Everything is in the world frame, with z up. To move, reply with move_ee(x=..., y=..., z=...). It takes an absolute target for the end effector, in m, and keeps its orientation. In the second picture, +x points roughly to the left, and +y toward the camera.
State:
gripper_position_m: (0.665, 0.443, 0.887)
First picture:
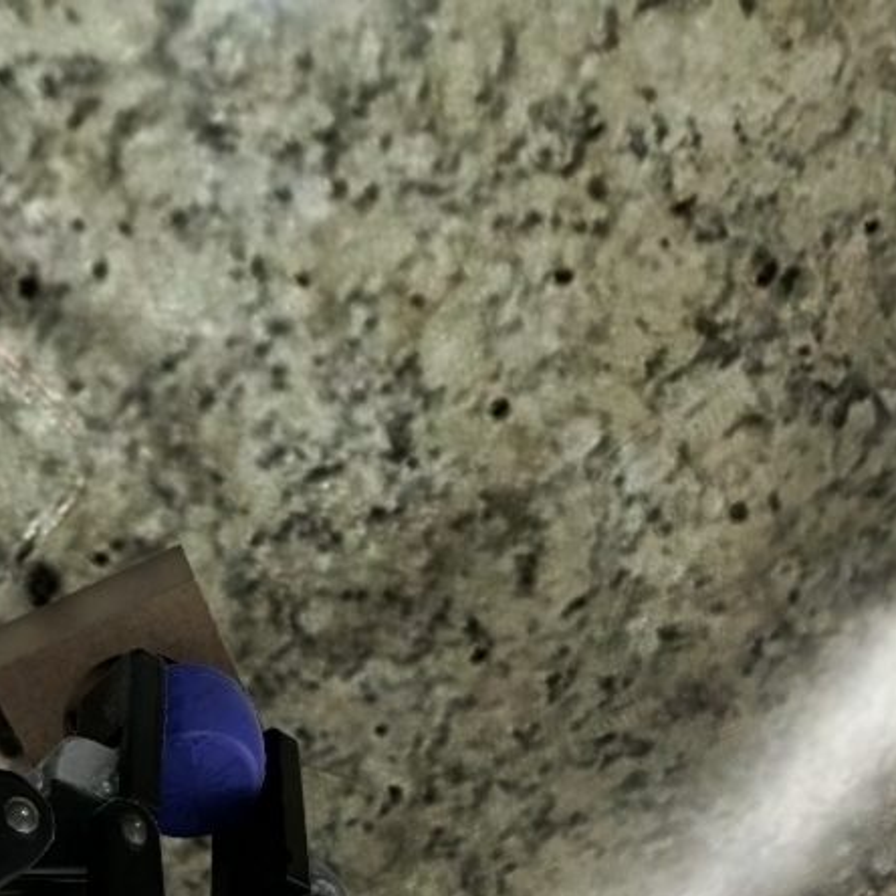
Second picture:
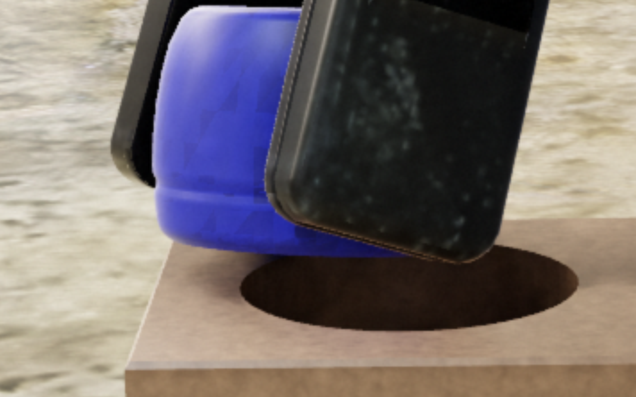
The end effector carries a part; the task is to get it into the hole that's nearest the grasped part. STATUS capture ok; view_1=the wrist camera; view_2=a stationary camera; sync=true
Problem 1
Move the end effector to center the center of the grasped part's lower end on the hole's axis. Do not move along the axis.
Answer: move_ee(x=0.656, y=0.446, z=0.887)
